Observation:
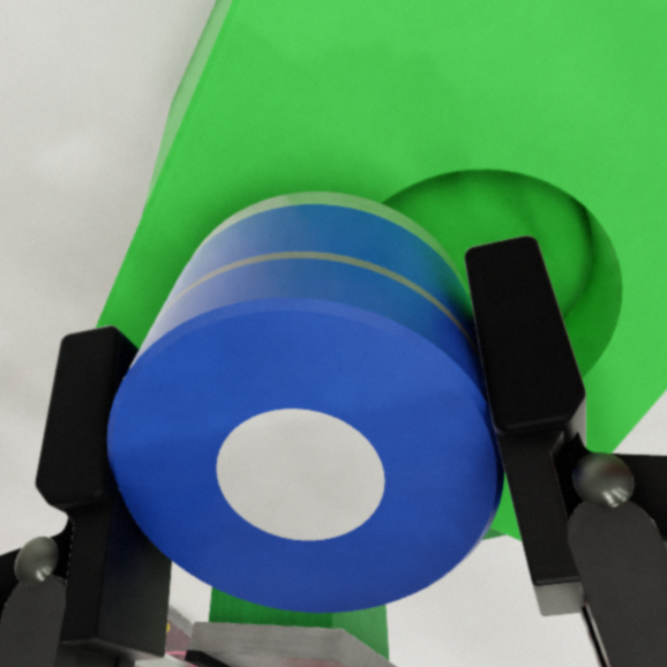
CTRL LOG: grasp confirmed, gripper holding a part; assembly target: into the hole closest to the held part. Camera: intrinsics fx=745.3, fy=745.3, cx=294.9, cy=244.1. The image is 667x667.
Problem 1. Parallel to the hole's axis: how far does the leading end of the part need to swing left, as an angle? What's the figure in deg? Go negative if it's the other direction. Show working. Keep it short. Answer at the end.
Leading end at (321, 328)
20 mm back along its center line: (306, 430)
If it were straight, that would be at (310, 428)
The difference has a component of 4.1 px left
At about 9.62 px/mm, that's 4.1 / 9.62 = 0.4 mm
Its rear end leans asin(0.4 / 20) = 1° that way, so its leading end points right
=> 1
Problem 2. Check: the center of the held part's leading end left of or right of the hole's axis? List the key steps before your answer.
Leading end at (321, 328), hole at (472, 305)
Gap along the axis ≈ 19.8 mm
Pushed straight in, it lands at (329, 262)
Its miss has a component of 139.2 px left
Scale that way ≈ 6.64 px/mm
Offset = 139.2 / 6.64 = 21.0 mm
=> left
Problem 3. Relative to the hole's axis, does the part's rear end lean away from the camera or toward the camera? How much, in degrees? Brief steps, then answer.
If it were straight, the part would be seen about 31° from end-on
It's seen about 32° from end-on
Its rear end leans 32 - 31 = 1° away from the camera, so its leading end points toward the camera
=> away, 1°
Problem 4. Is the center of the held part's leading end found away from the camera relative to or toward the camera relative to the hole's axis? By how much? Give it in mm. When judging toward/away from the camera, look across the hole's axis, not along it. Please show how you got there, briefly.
Leading end at (321, 328), hole at (472, 305)
Gap along the axis ≈ 19.8 mm
Pushed straight in, it lands at (329, 262)
Its miss has a component of 53.8 px toward the camera
Scale that way ≈ 5.87 px/mm
Offset = 53.8 / 5.87 = 9.2 mm
=> toward, 9.2 mm
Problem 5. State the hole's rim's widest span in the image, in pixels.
293 px
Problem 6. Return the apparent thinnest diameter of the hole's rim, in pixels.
251 px
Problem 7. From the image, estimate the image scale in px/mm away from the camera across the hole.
5.8
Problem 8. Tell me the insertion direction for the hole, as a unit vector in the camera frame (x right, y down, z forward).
[0.09, -0.41, 0.91]
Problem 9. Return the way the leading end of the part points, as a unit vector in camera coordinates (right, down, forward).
[0.11, -0.42, 0.90]
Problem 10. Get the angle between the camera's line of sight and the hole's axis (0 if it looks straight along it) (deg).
30°
